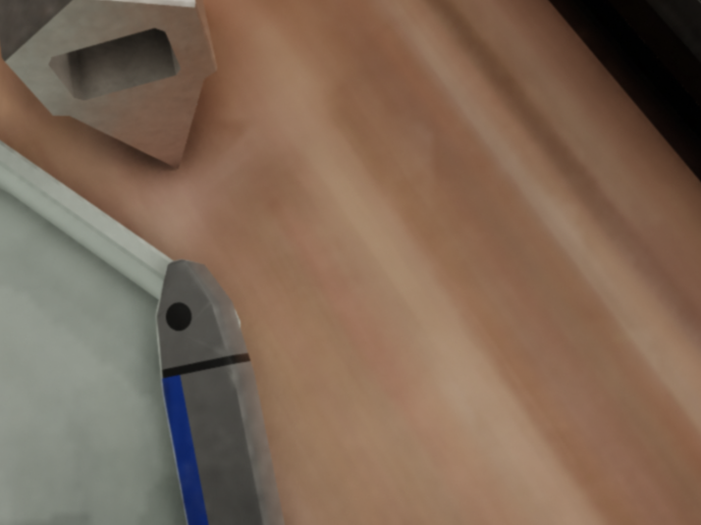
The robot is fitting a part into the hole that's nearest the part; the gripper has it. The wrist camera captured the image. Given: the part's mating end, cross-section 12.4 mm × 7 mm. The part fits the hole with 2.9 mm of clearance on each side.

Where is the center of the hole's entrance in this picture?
(117, 66)

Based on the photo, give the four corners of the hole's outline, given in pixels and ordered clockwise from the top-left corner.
(44, 59), (162, 25), (182, 73), (77, 102)

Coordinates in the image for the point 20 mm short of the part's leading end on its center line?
(211, 397)

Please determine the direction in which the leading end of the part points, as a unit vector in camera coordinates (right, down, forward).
[-0.19, -0.98, 0.07]

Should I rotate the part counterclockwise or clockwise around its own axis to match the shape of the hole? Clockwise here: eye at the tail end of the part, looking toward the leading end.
clockwise

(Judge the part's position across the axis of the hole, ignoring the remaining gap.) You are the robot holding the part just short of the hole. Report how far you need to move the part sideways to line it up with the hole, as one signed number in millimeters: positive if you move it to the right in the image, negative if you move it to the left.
-4.7 mm

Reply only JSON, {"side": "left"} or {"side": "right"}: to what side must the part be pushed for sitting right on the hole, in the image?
{"side": "left"}

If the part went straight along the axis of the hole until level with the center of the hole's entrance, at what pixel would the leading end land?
(147, 62)

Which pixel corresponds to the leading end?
(184, 261)

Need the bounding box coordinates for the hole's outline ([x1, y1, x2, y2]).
[44, 25, 182, 102]

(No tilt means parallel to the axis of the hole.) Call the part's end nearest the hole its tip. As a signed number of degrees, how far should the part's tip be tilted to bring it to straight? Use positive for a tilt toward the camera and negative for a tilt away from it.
-7°

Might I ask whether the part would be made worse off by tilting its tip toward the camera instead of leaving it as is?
Yes

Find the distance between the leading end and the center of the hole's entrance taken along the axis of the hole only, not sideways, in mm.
32.6 mm
